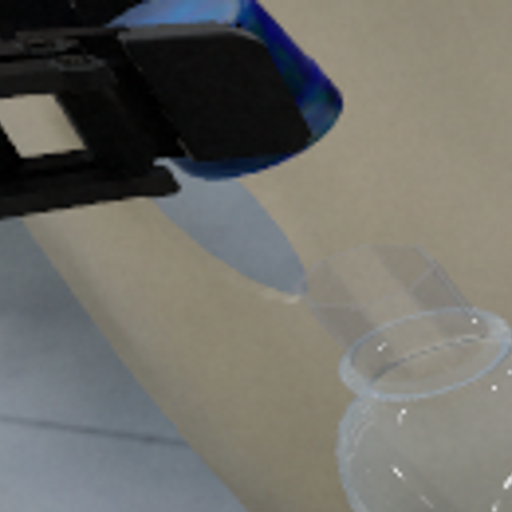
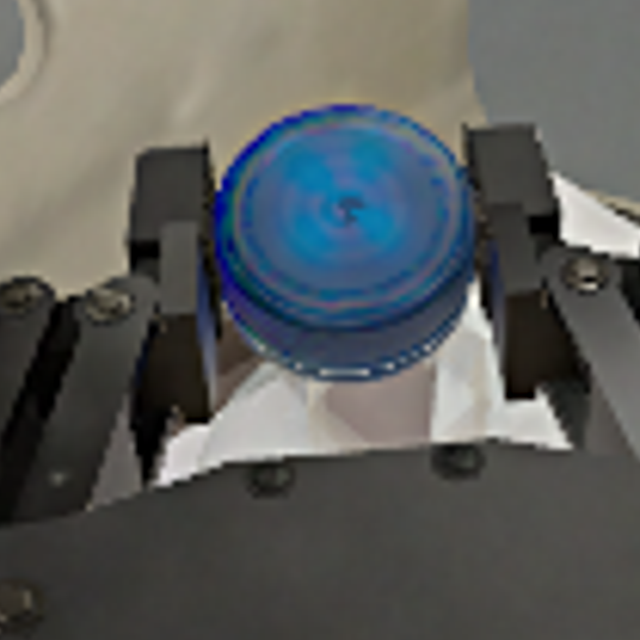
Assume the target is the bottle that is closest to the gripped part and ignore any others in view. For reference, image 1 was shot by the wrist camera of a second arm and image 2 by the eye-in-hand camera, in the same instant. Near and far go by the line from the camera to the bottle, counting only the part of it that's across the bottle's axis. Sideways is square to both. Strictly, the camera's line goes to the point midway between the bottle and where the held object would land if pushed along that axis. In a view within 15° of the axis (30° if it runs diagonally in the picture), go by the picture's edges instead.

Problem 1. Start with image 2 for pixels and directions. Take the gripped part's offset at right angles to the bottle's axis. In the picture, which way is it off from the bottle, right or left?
left
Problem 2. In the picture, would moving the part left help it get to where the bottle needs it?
No
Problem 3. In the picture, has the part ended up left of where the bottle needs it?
Yes
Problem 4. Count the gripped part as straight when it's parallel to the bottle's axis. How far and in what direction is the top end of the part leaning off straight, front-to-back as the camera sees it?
7° toward the camera
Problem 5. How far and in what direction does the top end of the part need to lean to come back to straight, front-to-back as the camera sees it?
7° away from the camera
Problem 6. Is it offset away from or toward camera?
Away
